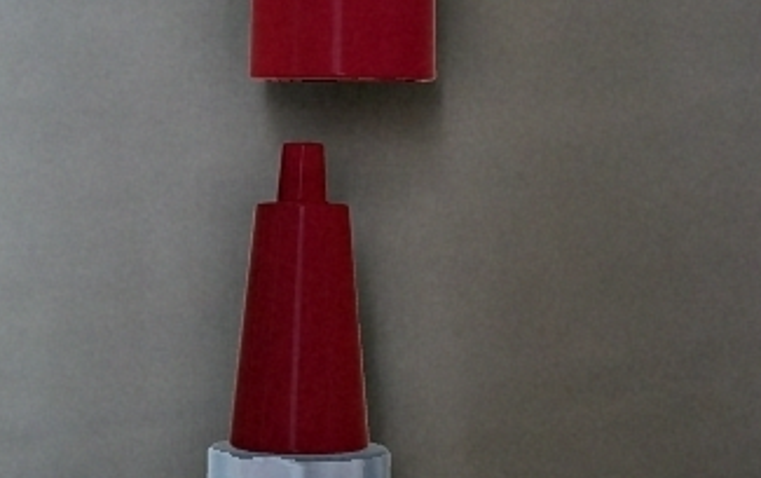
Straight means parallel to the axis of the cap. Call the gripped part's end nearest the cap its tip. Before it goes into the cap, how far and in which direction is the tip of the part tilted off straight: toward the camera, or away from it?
6° away from the camera
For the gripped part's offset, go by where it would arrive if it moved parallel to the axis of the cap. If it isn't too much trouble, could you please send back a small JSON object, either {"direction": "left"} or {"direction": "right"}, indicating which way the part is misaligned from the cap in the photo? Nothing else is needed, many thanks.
{"direction": "left"}
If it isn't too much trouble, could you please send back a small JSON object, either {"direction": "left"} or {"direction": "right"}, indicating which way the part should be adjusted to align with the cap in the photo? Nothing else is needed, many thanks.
{"direction": "right"}
